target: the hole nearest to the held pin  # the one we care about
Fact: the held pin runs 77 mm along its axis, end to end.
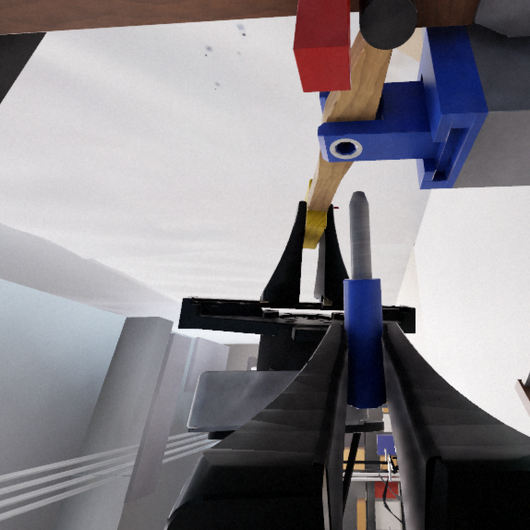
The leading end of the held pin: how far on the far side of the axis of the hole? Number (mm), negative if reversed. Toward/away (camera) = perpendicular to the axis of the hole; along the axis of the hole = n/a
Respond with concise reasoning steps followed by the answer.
Leading end at (358, 192), hole at (345, 149)
Gap along the axis ≈ 26.5 mm
Pushed straight in, it lands at (356, 139)
Its miss has a component of 9.1 px nearer to the camera
Scale that way ≈ 1.42 px/mm
Offset = 9.1 / 1.42 = 6.4 mm
Final answer: -6.4
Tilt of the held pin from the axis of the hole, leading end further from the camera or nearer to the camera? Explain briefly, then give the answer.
If it were straight, the held pin would be seen about 60° from end-on
It's seen about 76° from end-on
Its back end leans 76 - 60 = 16° further from the camera, so its leading end points nearer to the camera
Final answer: nearer
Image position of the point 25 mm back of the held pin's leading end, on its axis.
(360, 254)
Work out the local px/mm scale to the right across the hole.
2.2
